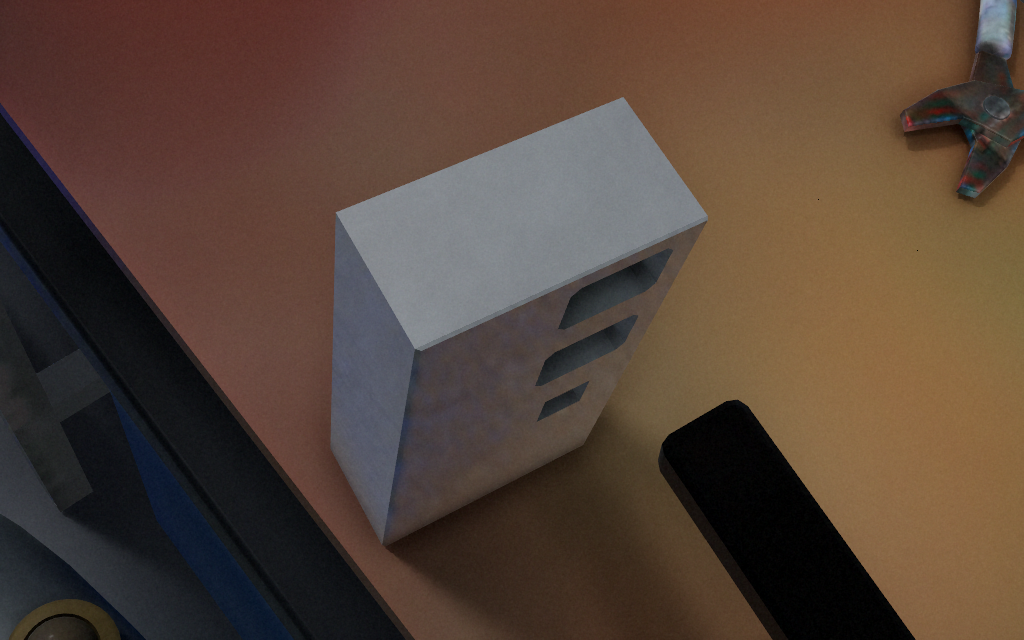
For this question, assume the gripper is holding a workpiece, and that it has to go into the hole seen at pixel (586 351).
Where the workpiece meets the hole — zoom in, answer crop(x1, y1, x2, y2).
crop(420, 50, 1010, 640)
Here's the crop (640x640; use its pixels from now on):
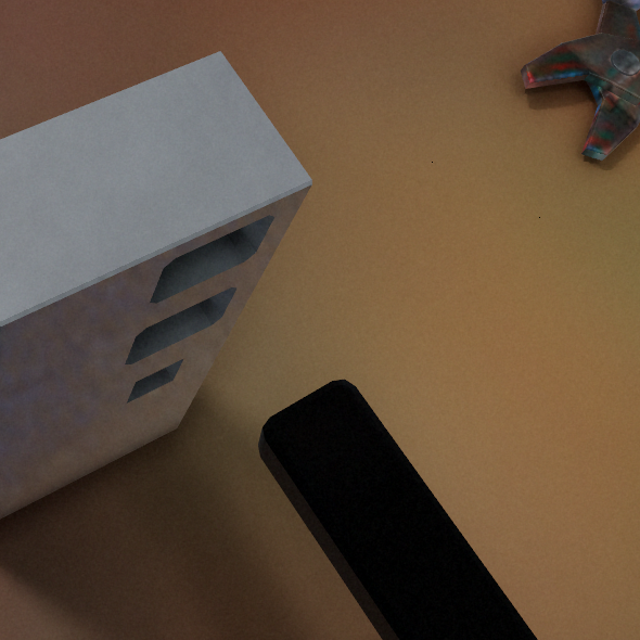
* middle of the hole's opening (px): [180, 326]
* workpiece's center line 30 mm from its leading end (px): [417, 580]
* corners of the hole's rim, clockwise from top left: [137, 332], [239, 283], [219, 321], [123, 368]
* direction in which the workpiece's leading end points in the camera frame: [-0.50, -0.78, 0.37]
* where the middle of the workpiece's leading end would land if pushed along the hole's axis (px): [217, 285]

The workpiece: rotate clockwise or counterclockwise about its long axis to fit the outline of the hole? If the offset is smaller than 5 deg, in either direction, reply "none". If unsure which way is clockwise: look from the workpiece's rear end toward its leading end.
clockwise

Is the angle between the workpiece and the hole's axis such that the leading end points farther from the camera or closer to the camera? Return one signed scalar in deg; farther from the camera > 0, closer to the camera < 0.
3

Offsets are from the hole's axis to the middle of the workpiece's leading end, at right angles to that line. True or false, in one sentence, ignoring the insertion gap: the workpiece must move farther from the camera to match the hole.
True, it must move farther from the camera.

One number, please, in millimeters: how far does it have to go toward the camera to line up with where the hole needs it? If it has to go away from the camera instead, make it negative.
-8.5 mm

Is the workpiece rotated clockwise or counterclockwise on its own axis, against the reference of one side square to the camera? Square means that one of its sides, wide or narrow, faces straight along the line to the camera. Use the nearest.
clockwise

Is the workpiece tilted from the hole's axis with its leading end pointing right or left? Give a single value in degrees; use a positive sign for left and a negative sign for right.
1

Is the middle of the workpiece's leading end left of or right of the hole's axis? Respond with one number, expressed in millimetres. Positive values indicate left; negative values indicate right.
-8.4
